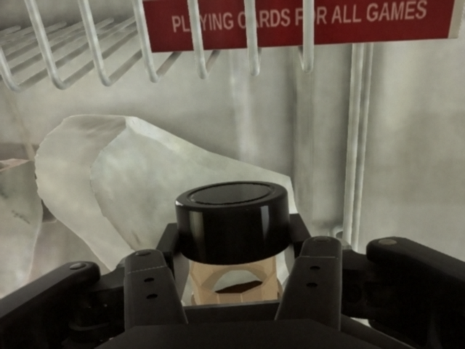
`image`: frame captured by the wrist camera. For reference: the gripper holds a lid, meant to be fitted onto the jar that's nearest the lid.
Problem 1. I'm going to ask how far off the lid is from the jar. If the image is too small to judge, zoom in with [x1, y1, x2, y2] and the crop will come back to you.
[100, 119, 330, 349]
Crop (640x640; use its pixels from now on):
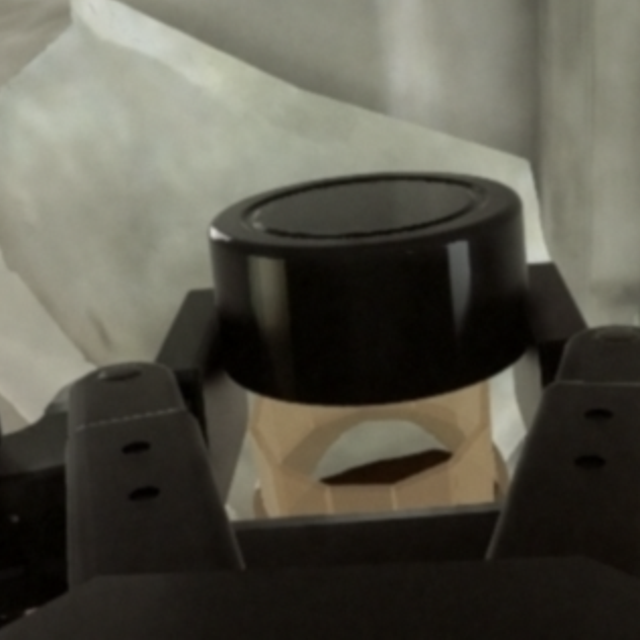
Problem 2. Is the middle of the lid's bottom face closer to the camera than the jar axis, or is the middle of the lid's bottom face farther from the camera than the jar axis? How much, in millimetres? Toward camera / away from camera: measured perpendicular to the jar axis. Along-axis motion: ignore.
7.6 mm closer
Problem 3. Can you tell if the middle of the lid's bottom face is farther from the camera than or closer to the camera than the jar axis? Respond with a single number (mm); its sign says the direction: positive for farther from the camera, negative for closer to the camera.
-7.6
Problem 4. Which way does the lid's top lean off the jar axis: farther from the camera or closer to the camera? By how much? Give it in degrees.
17.4 degrees farther
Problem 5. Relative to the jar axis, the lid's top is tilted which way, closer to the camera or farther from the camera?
Farther
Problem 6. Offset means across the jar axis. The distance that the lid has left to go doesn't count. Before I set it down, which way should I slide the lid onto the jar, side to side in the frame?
Left
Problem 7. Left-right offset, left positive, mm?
-1.9 mm
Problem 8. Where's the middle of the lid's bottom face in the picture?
x=376, y=343
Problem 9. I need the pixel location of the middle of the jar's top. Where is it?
x=370, y=402
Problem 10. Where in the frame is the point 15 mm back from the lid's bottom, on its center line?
x=367, y=241
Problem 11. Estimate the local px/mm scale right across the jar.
6.4
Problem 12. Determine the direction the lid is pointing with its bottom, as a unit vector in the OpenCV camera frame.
[0.09, 0.98, 0.19]
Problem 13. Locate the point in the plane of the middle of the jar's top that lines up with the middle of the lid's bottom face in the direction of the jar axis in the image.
x=386, y=435
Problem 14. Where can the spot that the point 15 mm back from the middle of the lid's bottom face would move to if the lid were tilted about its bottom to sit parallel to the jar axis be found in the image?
x=367, y=255
